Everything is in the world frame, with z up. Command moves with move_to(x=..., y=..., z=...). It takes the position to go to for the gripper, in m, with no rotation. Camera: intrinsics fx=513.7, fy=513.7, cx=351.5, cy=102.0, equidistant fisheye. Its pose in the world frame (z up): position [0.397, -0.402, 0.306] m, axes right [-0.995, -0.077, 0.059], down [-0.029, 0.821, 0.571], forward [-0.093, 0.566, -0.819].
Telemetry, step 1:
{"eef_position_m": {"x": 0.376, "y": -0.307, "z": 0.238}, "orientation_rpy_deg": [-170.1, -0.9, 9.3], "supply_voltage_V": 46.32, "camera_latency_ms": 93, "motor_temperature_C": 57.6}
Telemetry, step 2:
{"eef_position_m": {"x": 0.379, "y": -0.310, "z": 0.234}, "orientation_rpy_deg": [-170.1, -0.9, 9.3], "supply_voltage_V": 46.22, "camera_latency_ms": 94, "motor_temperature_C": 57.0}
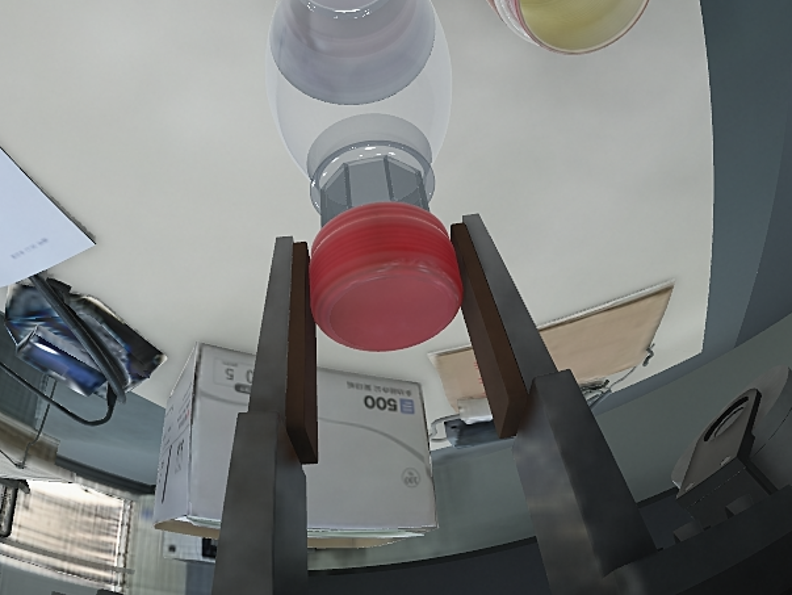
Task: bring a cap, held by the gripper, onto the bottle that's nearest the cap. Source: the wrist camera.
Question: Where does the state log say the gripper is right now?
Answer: {"x": 0.379, "y": -0.310, "z": 0.234}

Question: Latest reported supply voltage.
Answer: 46.22 V

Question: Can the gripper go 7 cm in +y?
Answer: move_to(x=0.379, y=-0.240, z=0.234)
